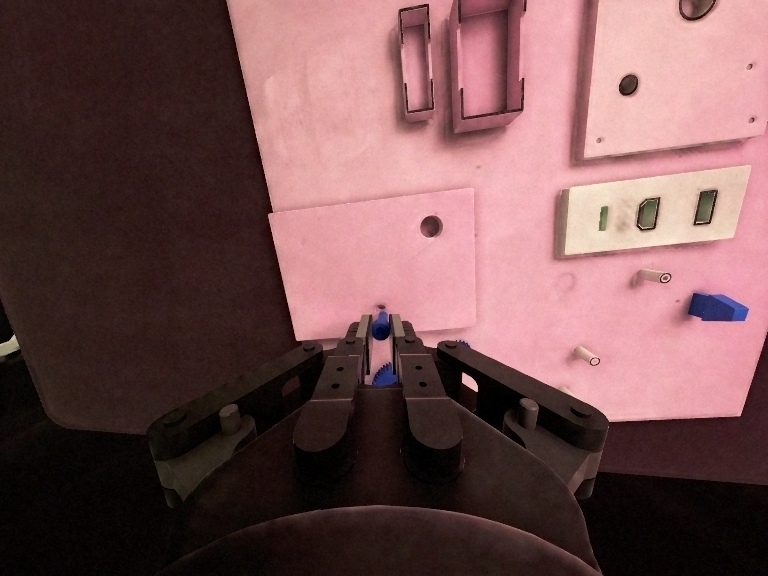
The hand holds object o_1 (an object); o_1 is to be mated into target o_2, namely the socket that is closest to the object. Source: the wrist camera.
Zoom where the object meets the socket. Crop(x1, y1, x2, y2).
crop(320, 270, 420, 370)
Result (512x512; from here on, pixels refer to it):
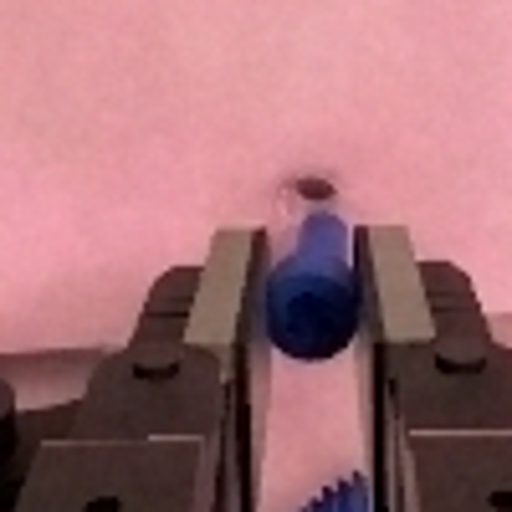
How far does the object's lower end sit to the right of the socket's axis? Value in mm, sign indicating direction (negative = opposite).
3
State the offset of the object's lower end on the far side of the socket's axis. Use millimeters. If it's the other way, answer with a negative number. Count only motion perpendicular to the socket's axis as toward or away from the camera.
0
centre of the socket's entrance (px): (311, 203)
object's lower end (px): (323, 235)
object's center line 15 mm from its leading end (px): (316, 278)
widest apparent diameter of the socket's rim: 54 px
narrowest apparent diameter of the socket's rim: 50 px
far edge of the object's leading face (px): (319, 259)
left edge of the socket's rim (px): (284, 198)
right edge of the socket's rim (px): (337, 208)
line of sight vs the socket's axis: 20°
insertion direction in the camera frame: [0.06, -0.25, 0.97]
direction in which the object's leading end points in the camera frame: [0.06, -0.27, 0.96]
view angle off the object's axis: 23°
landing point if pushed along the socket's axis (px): (328, 206)
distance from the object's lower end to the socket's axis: 3 mm
